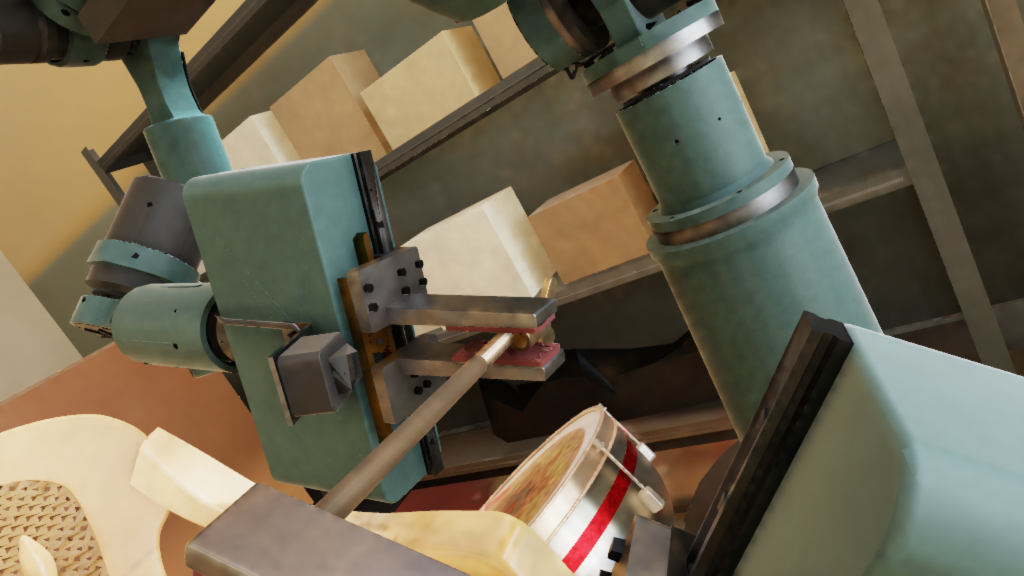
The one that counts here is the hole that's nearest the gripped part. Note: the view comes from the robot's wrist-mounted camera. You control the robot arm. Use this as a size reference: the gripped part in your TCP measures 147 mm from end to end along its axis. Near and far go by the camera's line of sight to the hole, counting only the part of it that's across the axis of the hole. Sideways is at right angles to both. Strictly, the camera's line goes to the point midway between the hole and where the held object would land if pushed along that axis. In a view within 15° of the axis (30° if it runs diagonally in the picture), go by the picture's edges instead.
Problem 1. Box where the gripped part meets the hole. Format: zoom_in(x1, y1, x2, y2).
zoom_in(440, 280, 550, 390)
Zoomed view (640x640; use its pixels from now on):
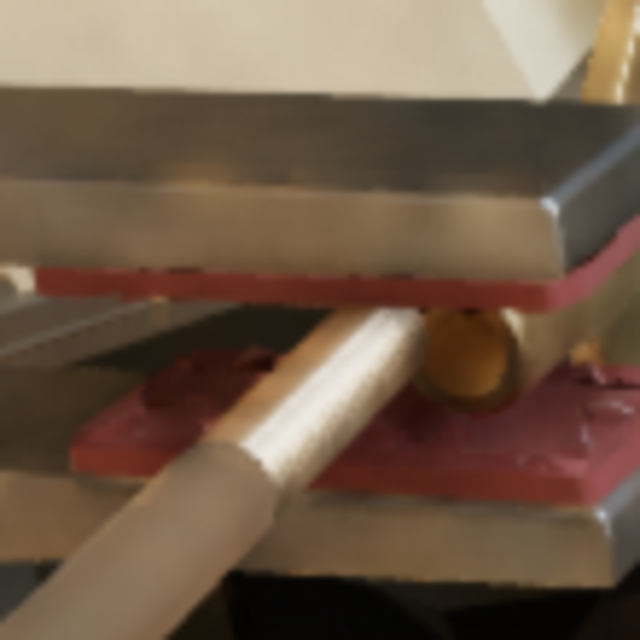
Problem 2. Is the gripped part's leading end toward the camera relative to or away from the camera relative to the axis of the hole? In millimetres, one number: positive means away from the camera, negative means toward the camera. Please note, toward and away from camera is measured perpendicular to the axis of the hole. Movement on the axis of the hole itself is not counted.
2.7
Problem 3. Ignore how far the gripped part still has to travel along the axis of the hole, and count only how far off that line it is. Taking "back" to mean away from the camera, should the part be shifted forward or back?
forward
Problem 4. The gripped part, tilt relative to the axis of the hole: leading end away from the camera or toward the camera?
away
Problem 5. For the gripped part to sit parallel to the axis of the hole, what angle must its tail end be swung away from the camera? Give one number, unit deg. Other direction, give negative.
8
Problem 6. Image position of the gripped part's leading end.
x=385, y=332
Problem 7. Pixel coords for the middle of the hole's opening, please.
x=458, y=349
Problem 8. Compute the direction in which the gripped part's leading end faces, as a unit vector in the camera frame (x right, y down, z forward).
[0.34, -0.28, 0.90]
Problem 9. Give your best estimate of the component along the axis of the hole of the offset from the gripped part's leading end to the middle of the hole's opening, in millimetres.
1.2
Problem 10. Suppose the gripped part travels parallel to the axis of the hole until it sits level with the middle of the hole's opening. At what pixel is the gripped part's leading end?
x=394, y=324
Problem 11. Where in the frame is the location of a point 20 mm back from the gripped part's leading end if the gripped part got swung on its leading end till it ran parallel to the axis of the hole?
x=224, y=463
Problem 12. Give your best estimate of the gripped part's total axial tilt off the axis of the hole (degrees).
9
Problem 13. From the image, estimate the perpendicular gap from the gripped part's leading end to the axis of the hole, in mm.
4.7
